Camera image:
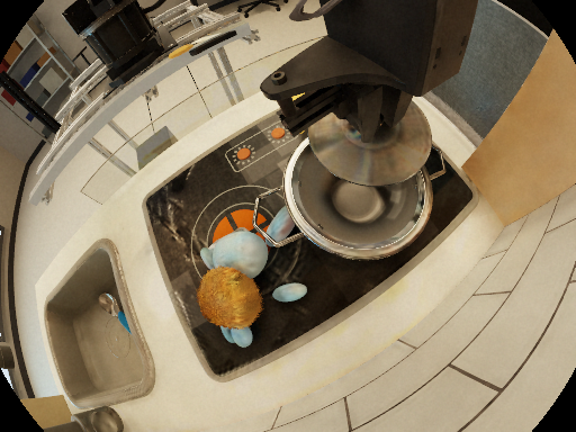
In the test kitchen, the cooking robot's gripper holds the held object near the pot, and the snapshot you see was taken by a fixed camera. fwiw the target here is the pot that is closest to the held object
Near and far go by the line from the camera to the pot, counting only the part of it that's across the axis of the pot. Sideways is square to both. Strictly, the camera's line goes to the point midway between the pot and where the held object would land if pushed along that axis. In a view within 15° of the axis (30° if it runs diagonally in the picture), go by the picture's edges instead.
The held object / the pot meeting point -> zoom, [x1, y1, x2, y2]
[240, 0, 560, 320]
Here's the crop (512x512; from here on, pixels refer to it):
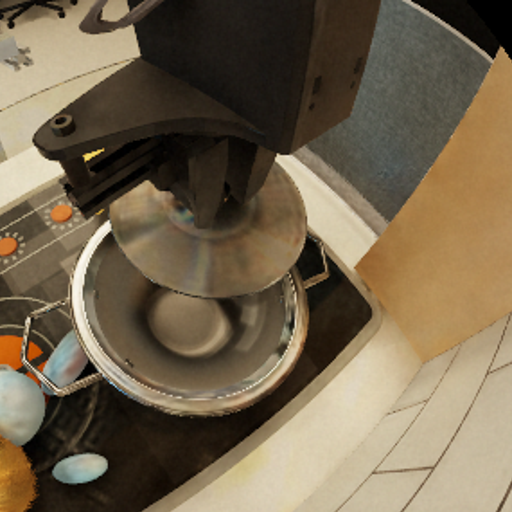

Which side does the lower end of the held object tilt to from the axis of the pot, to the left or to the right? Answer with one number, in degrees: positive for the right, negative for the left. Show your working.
Lower end at (208, 204)
10 mm back along its center line: (209, 189)
If it were straight, that would be at (212, 187)
The difference has a component of 2.3 px to the left
At about 2.6 px/mm, that's 2.3 / 2.6 = 0.9 mm
Its top leans asin(0.9 / 10) = 5° that way, so its lower end points to the right
Answer: 5

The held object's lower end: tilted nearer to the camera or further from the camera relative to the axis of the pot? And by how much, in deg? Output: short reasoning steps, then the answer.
If it were straight, the held object would be seen about 44° from end-on
It's seen about 36° from end-on
Its top leans 44 - 36 = 8° nearer to the camera, so its lower end points further from the camera
Answer: 8° further

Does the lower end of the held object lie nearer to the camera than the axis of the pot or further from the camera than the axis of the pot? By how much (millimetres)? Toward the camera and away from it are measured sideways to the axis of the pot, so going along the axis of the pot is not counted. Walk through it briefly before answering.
Lower end at (208, 204), pot at (194, 288)
Gap along the axis ≈ 18.3 mm
Pushed straight in, it lands at (202, 232)
Its miss has a component of 56.0 px further from the camera
Scale that way ≈ 1.9 px/mm
Offset = 56.0 / 1.9 = 29.5 mm
Answer: 29.5 mm further

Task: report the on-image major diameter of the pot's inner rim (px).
211

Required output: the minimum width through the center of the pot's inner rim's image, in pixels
185

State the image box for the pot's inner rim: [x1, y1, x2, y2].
[87, 207, 293, 396]

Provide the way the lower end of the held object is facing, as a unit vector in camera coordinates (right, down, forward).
[0.28, 0.24, 0.93]
